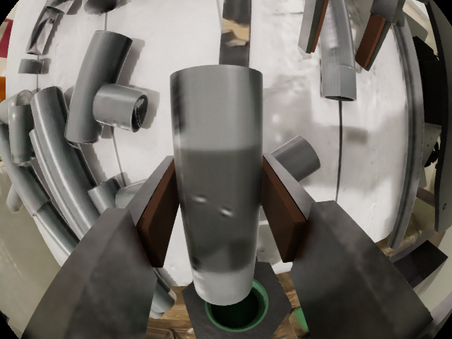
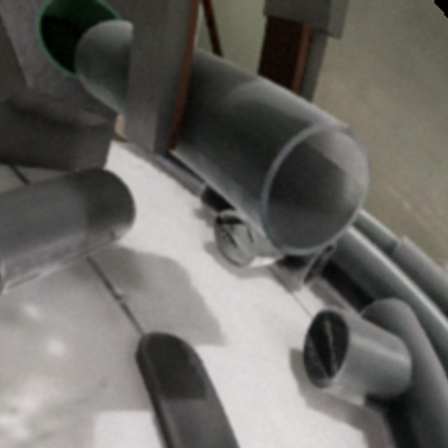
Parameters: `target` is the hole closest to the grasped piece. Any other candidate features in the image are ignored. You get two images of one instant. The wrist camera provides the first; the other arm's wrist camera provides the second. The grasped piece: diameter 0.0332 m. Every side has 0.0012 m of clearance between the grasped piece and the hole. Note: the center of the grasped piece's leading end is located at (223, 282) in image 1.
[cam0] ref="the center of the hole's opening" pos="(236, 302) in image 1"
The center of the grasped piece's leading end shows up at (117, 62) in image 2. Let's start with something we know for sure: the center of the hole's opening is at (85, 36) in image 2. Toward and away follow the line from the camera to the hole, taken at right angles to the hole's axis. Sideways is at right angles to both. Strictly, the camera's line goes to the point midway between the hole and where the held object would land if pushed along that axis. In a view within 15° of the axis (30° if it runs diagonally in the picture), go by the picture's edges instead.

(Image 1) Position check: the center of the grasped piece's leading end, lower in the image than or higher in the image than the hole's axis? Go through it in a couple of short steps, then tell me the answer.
Leading end at (223, 282), hole at (236, 302)
Gap along the axis ≈ 10.5 mm
Pushed straight in, it lands at (223, 285)
Its miss has a component of 17.1 px toward the top of the picture
Scale that way ≈ 1.5 px/mm
Offset = 17.1 / 1.5 = 11.4 mm
Answer: higher

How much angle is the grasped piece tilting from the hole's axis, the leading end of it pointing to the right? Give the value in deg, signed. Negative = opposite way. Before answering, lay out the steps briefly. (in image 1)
Leading end at (223, 282)
50 mm back along its center line: (220, 210)
If it were straight, that would be at (220, 252)
The difference has a component of 1.7 px to the left
At about 2.64 px/mm, that's 1.7 / 2.64 = 0.6 mm
Its rear end leans asin(0.6 / 50) = 1° that way, so its leading end points to the right
Answer: 1

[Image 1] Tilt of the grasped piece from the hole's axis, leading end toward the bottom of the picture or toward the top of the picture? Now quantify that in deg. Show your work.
Leading end at (223, 282)
50 mm back along its center line: (220, 210)
If it were straight, that would be at (220, 252)
The difference has a component of 47.4 px toward the top of the picture
At about 2.28 px/mm, that's 47.4 / 2.28 = 20.8 mm
Its rear end leans asin(20.8 / 50) = 25° that way, so its leading end points toward the bottom of the picture
Answer: 25 deg down
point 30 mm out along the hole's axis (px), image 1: (239, 296)
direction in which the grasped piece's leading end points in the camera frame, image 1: [0.02, 0.95, 0.31]
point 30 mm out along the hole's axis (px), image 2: (123, 15)
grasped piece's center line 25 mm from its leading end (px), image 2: (151, 79)
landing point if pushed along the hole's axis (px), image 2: (104, 67)
